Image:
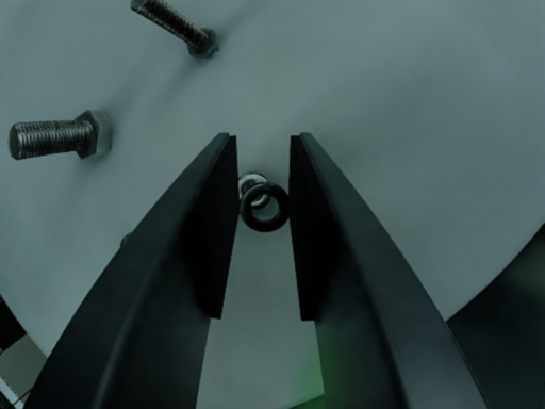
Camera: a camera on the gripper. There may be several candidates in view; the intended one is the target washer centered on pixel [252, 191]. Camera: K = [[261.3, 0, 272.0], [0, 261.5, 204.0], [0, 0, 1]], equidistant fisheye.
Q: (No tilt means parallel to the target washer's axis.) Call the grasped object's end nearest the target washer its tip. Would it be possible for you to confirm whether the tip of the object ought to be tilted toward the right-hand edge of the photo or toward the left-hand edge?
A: It ought to be tilted toward the right-hand edge.

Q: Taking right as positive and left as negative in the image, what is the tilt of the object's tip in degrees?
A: -10.1°

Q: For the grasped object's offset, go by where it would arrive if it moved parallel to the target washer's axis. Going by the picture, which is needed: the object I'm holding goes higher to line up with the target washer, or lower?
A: lower

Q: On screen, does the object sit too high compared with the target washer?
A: Yes

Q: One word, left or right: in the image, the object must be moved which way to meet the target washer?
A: left
